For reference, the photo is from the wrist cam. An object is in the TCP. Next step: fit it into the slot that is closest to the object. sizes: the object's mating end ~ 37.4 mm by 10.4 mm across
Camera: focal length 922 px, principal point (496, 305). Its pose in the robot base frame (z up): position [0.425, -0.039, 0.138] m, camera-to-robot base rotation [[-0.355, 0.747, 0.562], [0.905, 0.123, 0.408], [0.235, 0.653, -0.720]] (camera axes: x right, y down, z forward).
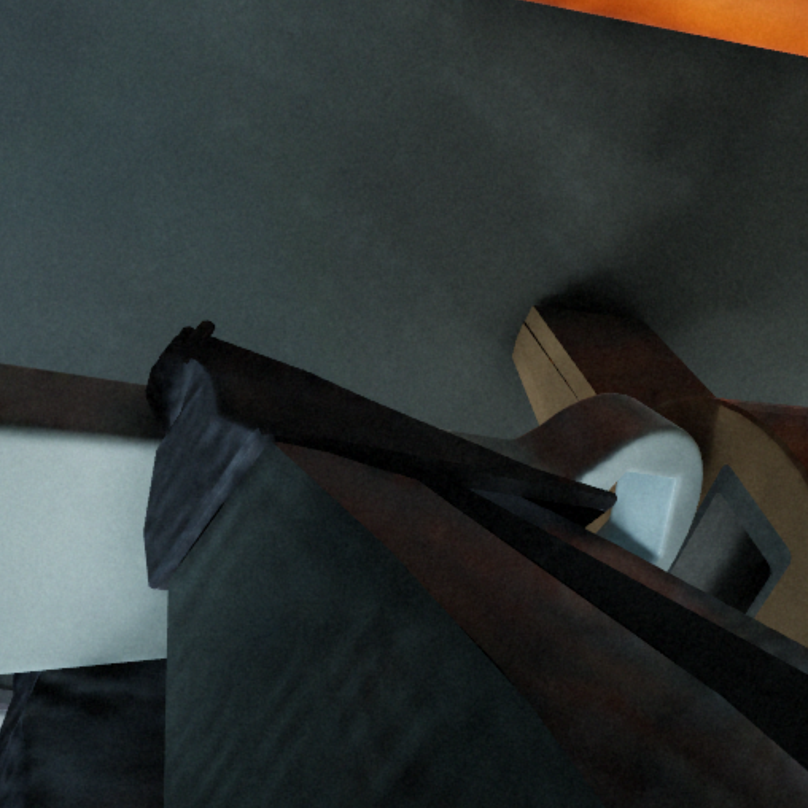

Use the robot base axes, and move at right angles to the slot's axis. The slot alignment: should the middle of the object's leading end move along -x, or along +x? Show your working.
Move down in the image ≈ 14.1 mm, along [0.56, 0.00, 0.83]
Move farther from the camera ≈ -1.5 mm, along [0.83, 0.00, -0.56]
x: 14.1 × 0.56 + -1.5 × 0.83 = 6.7 mm
Answer: +x
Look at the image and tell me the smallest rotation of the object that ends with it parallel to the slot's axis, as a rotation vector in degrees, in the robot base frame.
[16, 0, 21]
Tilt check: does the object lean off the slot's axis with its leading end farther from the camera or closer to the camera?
Farther
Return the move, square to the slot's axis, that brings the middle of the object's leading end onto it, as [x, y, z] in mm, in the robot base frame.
[6.5, 0.0, 12.6]
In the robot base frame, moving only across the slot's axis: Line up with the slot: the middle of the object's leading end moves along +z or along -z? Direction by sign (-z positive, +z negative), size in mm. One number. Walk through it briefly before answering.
Move down in the image ≈ 14.1 mm, along [0.56, 0.00, 0.83]
Move farther from the camera ≈ -1.5 mm, along [0.83, 0.00, -0.56]
z: 14.1 × 0.83 + -1.5 × -0.56 = 12.5 mm
Answer: -12.5
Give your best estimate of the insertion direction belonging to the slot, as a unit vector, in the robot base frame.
[0.00, 1.00, 0.00]
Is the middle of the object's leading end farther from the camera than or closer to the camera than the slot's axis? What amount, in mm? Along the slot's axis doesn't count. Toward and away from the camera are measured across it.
Farther, 1.5 mm
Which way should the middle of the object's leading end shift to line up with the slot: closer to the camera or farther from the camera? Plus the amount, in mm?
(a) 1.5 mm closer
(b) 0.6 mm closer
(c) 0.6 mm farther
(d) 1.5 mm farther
a
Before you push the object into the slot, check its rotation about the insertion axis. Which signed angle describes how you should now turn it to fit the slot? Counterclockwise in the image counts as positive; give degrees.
-13°
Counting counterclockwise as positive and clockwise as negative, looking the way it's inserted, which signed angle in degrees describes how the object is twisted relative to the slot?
13°
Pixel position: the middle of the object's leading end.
(653, 533)
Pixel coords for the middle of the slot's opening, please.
(681, 631)
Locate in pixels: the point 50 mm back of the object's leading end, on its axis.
(431, 529)
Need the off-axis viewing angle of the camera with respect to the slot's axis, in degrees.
54°
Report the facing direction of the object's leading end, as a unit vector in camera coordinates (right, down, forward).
[0.62, 0.20, 0.76]
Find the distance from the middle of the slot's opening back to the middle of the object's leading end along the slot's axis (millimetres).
3.1 mm
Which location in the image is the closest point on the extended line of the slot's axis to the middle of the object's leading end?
(663, 632)
